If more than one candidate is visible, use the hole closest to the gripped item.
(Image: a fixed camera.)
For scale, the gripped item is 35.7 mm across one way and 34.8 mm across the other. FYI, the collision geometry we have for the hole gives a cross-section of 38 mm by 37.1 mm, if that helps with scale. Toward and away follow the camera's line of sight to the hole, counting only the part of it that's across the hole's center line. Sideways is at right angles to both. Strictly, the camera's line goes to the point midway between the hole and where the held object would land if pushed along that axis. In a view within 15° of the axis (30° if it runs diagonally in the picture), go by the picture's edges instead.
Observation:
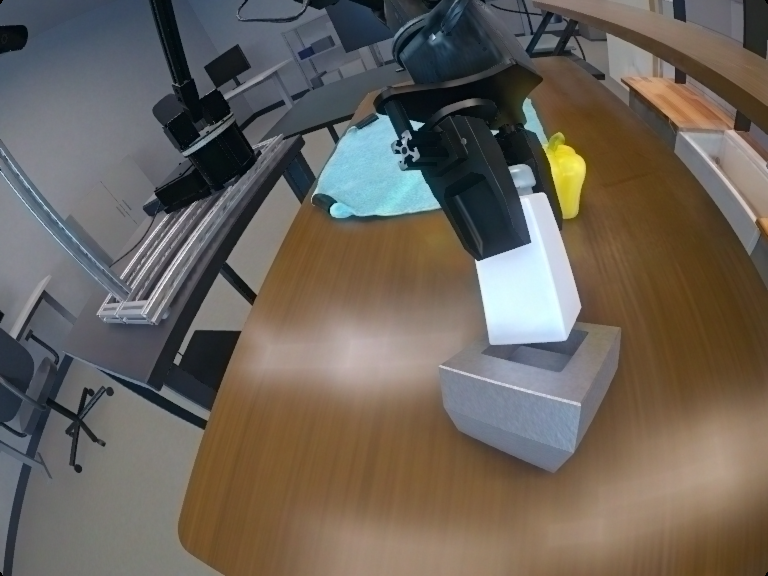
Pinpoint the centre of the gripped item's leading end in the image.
(538, 326)
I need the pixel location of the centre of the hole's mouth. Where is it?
(537, 342)
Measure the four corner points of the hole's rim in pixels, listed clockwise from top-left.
(478, 354), (520, 321), (590, 330), (560, 372)
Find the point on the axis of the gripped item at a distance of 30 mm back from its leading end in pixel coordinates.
(522, 261)
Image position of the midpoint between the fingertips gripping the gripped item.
(527, 246)
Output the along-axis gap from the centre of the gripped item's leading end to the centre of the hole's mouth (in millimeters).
5 mm
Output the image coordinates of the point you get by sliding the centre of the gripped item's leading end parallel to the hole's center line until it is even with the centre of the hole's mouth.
(538, 336)
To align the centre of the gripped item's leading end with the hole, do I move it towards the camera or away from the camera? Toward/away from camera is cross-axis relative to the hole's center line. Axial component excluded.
towards
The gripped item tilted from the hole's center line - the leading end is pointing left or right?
right
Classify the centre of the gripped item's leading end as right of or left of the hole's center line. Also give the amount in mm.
right, 1 mm
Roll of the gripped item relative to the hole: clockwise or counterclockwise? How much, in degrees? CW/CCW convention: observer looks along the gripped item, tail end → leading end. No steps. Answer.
counterclockwise, 7 deg
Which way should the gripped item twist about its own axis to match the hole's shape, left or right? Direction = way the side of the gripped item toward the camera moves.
left
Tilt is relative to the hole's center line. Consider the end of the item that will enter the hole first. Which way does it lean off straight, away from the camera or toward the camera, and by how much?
Toward the camera, 3°
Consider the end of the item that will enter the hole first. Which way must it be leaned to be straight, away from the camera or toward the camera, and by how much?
Away from the camera, 3°
